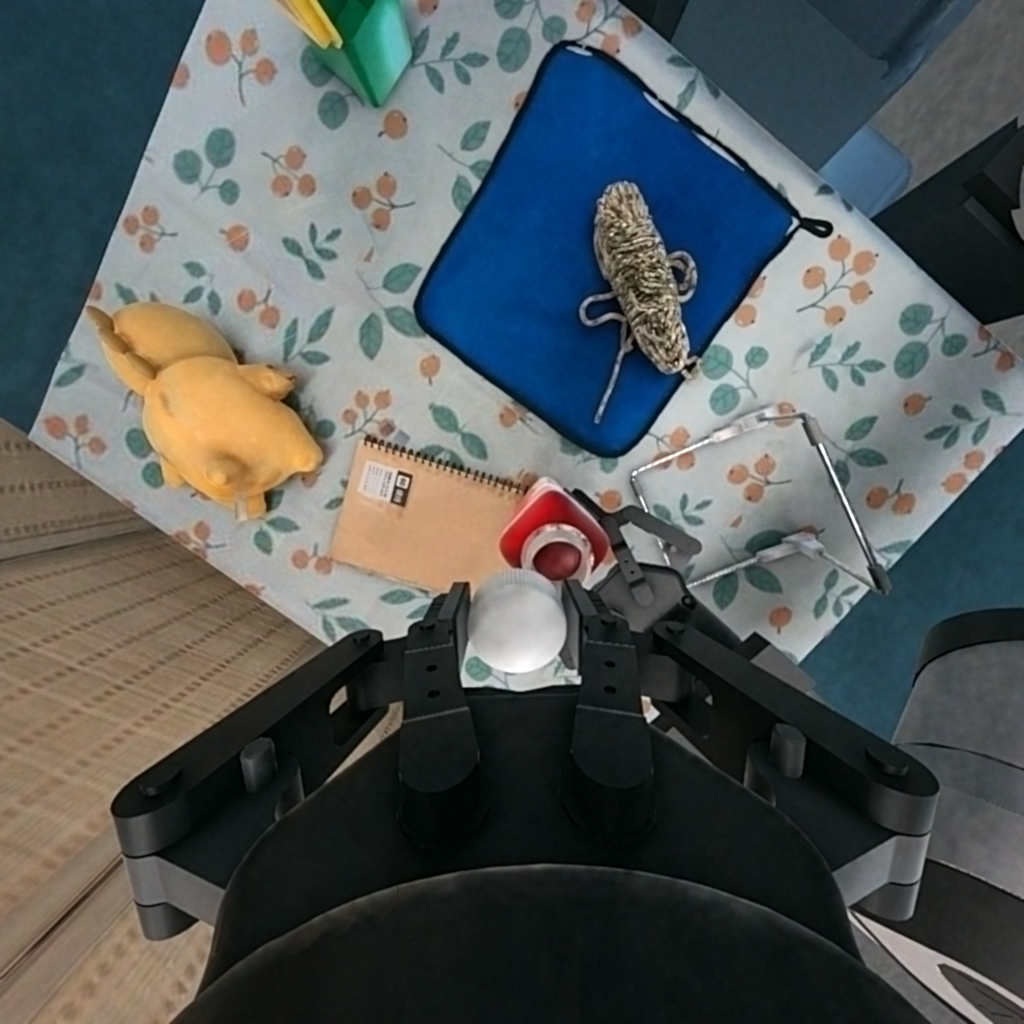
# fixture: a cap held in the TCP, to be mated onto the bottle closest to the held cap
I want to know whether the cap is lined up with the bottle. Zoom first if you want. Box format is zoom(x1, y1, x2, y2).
zoom(410, 470, 660, 720)
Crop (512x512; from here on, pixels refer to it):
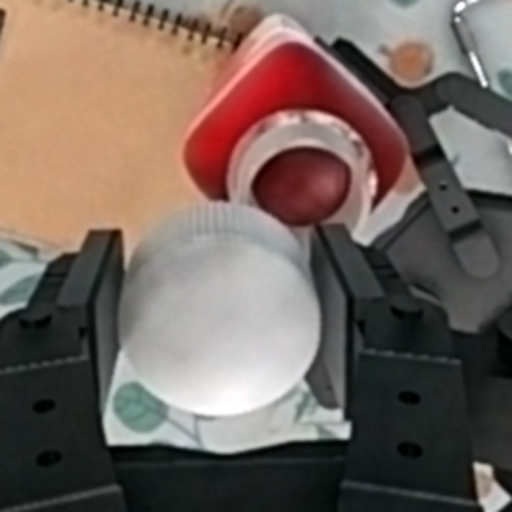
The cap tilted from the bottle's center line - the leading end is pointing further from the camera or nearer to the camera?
nearer
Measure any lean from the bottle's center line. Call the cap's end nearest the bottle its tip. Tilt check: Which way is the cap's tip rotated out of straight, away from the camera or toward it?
The tip is rotated 5° toward the camera.
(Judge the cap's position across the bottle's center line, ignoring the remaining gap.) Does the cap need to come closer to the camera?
Yes.
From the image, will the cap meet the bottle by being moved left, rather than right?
No
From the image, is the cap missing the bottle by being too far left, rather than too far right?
Yes
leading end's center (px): (217,287)
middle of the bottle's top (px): (305,201)
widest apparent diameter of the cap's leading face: 187 px
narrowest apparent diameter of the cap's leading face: 168 px
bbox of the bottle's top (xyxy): [240, 139, 370, 263]
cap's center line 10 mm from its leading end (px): (218,312)
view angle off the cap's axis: 30°
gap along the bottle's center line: 29 mm
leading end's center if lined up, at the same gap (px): (315,245)
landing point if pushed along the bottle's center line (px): (222,238)
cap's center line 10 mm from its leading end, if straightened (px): (215,308)
